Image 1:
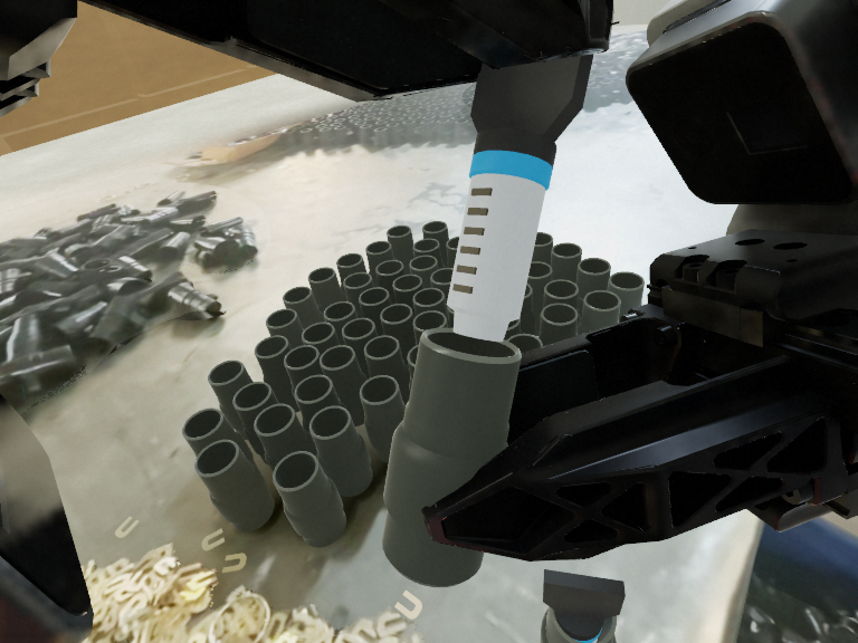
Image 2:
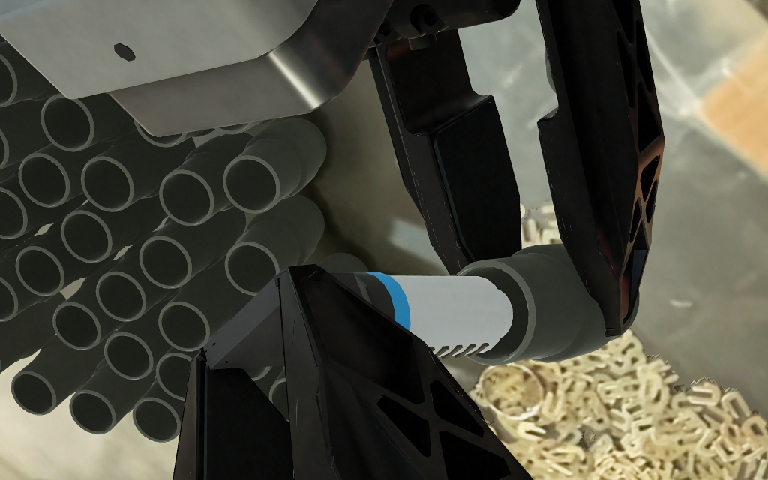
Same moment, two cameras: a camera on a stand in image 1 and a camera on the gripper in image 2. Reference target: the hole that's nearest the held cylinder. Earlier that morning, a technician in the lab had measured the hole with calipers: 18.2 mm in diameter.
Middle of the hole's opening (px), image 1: (471, 341)
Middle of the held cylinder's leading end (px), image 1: (477, 336)
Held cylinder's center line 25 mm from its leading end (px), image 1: (502, 210)
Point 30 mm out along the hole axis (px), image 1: (499, 191)
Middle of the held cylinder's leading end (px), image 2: (492, 313)
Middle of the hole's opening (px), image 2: (486, 313)
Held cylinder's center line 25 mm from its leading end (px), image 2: (400, 317)
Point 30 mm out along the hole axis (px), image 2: (392, 329)
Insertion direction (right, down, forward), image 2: [0.62, -0.03, 0.78]
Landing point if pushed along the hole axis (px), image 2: (497, 312)
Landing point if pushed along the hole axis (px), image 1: (476, 345)
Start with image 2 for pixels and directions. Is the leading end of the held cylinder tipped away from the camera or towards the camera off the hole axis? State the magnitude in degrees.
7° towards
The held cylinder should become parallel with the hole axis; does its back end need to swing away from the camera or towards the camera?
Towards
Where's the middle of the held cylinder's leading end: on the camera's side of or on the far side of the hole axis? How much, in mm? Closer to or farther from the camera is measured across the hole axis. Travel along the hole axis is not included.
2.6 mm to the camera's side
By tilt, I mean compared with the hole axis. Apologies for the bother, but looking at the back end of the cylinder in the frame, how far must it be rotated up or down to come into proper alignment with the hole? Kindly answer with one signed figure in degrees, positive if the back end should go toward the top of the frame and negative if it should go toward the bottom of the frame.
-5°
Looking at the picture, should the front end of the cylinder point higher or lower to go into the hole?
higher
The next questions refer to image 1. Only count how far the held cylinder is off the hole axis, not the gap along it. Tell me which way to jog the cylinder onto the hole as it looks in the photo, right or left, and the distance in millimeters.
Left, 1.1 millimeters
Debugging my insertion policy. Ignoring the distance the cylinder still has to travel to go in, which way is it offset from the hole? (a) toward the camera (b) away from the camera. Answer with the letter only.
a
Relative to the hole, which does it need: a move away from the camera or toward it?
away
